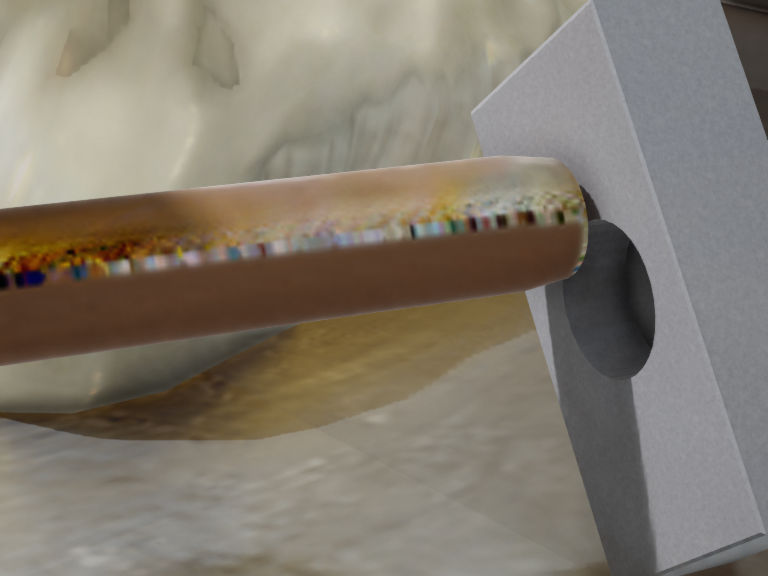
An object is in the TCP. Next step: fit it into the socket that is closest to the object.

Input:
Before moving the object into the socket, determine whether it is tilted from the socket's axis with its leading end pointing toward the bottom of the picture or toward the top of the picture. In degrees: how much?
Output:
1° down
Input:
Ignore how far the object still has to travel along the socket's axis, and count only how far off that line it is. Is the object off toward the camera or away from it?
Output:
away
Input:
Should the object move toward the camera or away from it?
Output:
toward
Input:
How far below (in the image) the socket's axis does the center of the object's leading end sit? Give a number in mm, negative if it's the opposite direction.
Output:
-17.5
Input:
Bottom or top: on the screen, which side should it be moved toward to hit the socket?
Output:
bottom
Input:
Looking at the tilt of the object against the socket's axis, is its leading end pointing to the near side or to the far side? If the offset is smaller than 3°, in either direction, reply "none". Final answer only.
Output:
none
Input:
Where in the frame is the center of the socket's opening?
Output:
[607, 301]
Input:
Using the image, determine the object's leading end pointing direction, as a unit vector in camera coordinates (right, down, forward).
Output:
[0.89, -0.13, 0.44]
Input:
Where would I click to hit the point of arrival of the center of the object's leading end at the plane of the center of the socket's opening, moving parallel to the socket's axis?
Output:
[568, 218]
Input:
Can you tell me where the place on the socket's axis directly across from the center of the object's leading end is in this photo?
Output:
[600, 302]
